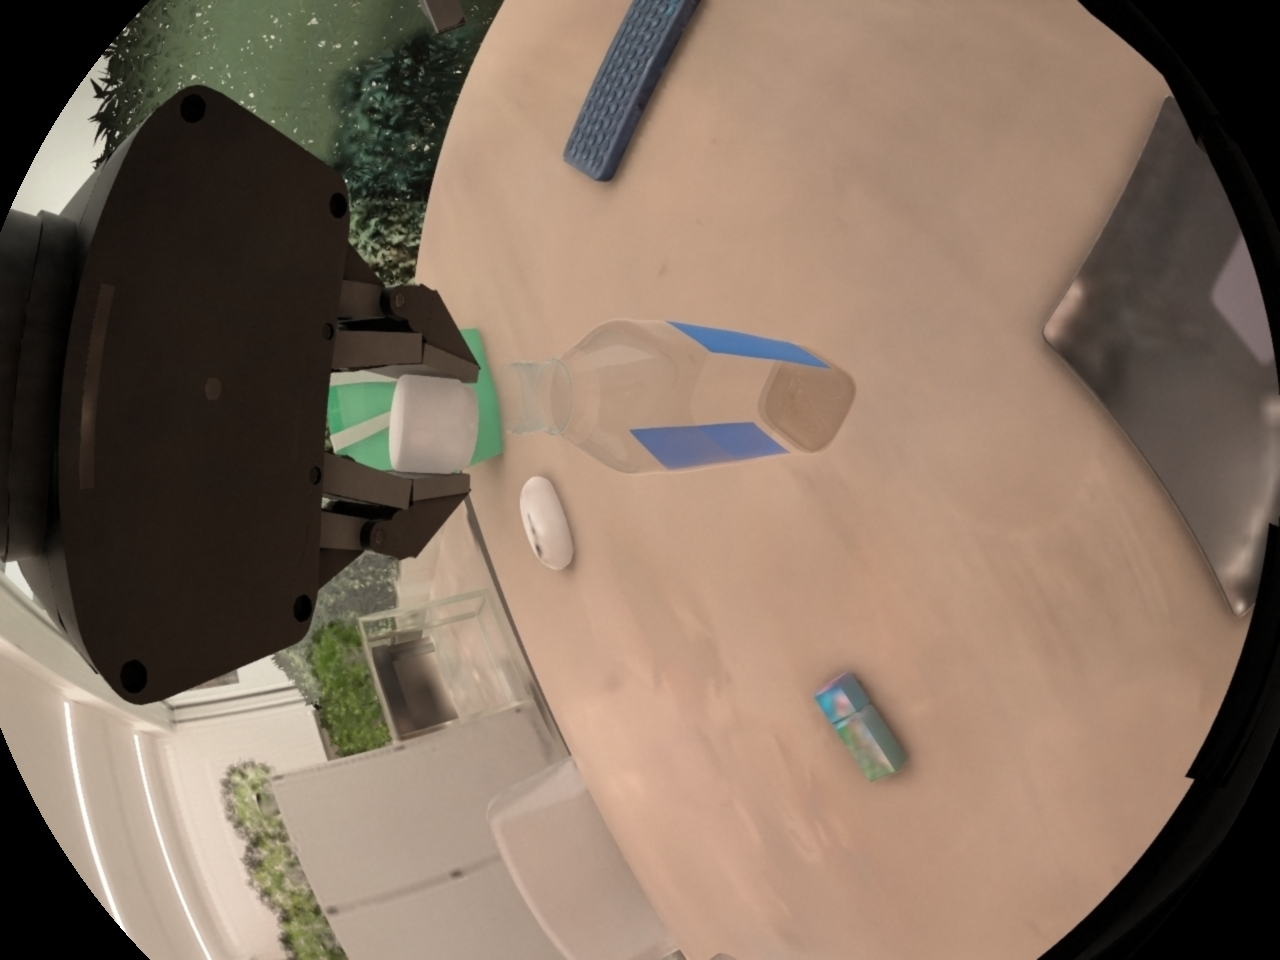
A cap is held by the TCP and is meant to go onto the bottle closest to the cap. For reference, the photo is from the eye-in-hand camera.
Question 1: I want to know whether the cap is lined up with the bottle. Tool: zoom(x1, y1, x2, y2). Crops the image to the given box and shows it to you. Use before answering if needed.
zoom(320, 300, 550, 530)
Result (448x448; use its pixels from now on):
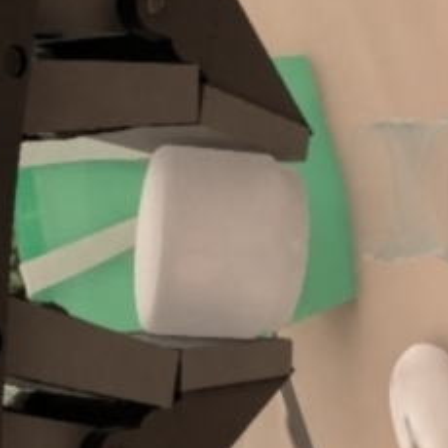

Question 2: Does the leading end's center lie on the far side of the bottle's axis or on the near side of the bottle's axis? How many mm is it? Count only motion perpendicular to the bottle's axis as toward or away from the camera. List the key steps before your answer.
Leading end at x=282, y=247, bottle at x=375, y=190
Gap along the axis ≈ 18.5 mm
Pushed straight on, it lands at x=376, y=241
Its miss has a component of 0.6 px to the far side
Scale that way ≈ 2.17 px/mm
Offset = 0.6 / 2.17 = 0.3 mm
Answer: Far side, 0.3 mm

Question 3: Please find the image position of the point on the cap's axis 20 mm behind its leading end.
x=173, y=239

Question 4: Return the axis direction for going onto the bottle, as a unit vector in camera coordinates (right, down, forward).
[0.78, -0.12, 0.62]
